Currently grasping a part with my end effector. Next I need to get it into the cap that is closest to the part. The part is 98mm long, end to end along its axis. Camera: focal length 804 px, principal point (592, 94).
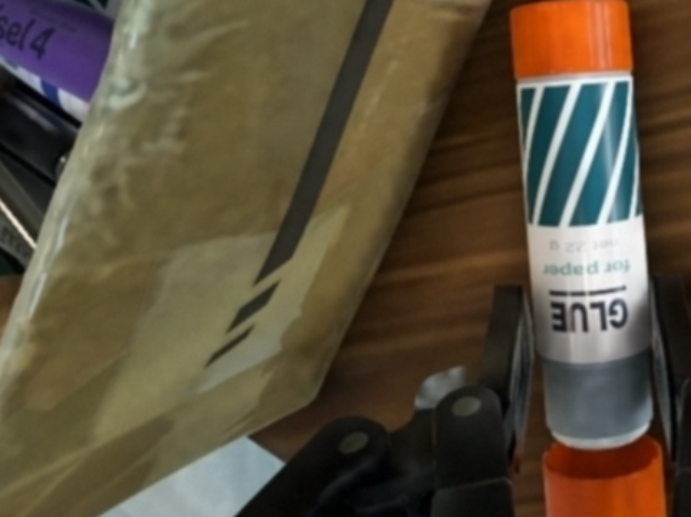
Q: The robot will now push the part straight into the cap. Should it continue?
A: Yes. It's lined up and straight, so push it straight in.
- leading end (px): (600, 430)
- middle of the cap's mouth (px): (601, 452)
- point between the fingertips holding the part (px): (592, 314)
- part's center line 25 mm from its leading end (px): (592, 321)
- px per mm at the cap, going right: 4.4
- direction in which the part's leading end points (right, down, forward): [0.08, 1.00, -0.01]
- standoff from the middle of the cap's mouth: 5.1 mm
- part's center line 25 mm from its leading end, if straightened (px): (592, 322)
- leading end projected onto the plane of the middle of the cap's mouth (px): (602, 452)
